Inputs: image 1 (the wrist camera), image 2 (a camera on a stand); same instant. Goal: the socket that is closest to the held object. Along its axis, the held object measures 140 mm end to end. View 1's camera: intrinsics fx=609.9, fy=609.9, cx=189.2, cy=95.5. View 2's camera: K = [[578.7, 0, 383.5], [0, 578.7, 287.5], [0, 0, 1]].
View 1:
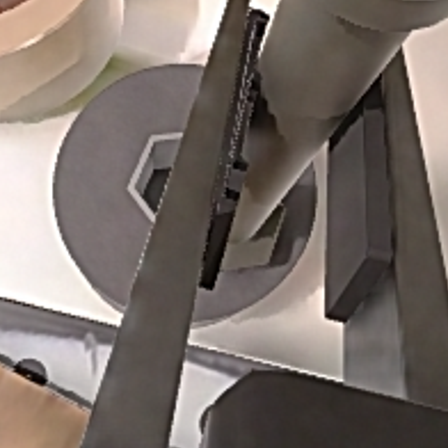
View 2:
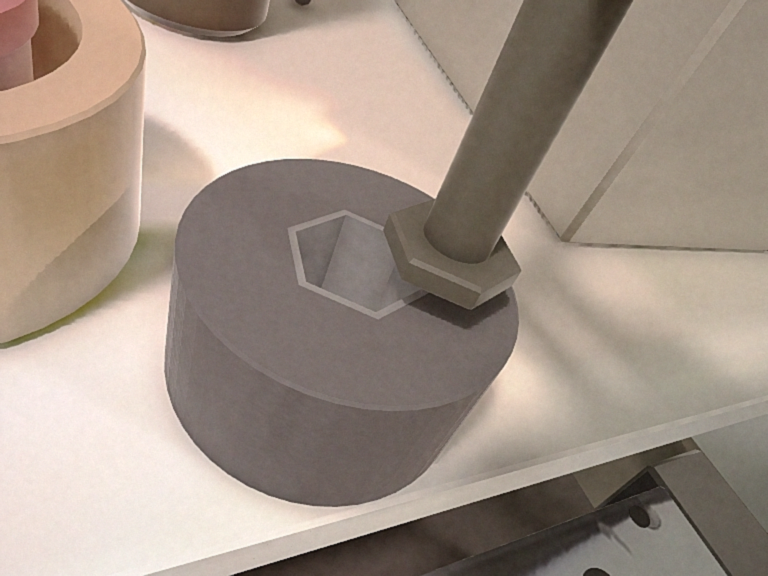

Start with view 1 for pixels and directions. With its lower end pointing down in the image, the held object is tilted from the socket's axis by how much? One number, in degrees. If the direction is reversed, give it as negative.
+1
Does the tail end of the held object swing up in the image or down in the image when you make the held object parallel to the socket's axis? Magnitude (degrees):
Down, 1°
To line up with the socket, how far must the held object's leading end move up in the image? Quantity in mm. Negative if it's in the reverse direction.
+15.2
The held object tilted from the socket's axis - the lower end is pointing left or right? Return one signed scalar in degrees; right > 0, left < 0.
-1
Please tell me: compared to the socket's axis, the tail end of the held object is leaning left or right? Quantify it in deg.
Right, 1°
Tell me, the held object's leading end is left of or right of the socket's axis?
Right
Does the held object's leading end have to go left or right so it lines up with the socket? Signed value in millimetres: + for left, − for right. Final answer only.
+12.5
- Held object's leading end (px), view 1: [228, 220]
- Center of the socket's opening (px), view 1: [186, 181]
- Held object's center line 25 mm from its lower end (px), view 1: [241, 199]
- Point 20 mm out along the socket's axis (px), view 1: [190, 163]
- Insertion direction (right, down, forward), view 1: [-0.07, 0.40, 0.91]
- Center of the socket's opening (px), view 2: [359, 259]
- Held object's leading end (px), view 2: [446, 261]
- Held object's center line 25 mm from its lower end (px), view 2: [489, 175]
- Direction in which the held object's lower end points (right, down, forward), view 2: [-0.31, 0.70, 0.64]
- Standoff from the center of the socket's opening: 10.1 mm
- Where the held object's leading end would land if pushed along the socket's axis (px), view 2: [431, 289]
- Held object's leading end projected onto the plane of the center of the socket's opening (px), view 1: [224, 227]
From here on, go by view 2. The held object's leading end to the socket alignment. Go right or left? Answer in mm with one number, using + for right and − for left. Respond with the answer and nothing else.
-19.7
